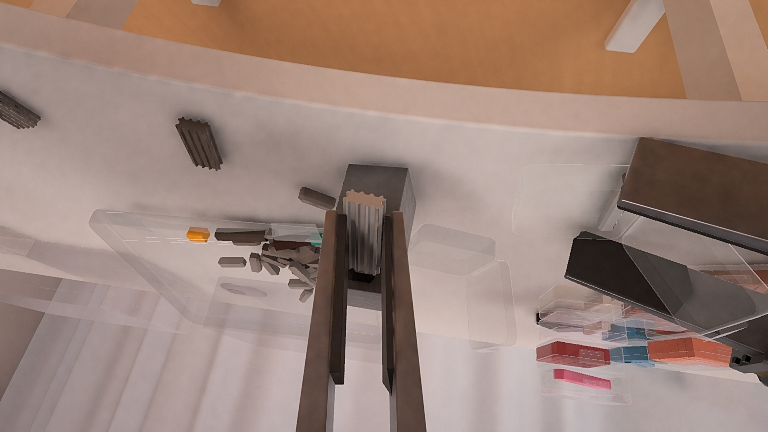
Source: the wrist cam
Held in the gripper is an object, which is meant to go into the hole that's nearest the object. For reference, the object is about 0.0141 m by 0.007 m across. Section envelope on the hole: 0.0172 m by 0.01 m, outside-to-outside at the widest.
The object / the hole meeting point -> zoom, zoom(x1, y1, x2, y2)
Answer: zoom(300, 190, 440, 330)
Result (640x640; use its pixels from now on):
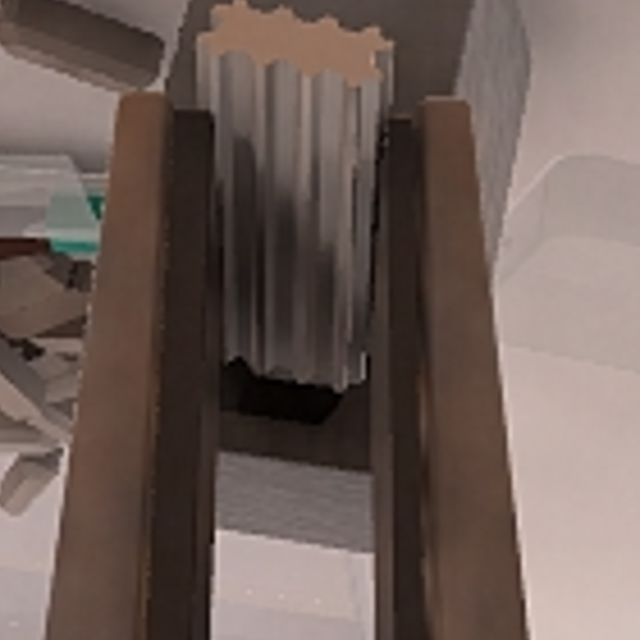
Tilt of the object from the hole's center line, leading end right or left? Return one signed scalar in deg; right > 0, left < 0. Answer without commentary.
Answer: -12
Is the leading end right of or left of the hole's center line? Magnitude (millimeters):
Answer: right, 6 mm
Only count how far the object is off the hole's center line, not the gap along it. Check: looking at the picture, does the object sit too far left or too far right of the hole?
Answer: Too far right
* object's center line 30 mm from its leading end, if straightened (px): (198, 213)
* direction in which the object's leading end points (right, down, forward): [-0.04, 0.72, 0.69]
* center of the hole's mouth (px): (260, 365)
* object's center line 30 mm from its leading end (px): (294, 99)
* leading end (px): (291, 347)
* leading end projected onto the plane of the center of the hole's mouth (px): (321, 390)
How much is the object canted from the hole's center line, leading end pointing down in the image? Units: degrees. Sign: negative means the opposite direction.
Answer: 20
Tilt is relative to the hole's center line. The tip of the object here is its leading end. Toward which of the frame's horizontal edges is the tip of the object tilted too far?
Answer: Toward the bottom edge
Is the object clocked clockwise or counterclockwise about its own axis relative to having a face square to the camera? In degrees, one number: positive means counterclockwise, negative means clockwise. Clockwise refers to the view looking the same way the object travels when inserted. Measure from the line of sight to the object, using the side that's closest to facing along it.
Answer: -17
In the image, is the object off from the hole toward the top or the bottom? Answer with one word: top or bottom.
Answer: bottom
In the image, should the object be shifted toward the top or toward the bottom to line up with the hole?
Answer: Toward the top
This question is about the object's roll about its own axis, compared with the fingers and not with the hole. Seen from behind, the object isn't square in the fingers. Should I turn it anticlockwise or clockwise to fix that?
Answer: anticlockwise
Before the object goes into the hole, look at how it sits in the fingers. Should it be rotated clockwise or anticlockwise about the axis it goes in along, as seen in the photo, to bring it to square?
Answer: It should be rotated anticlockwise.
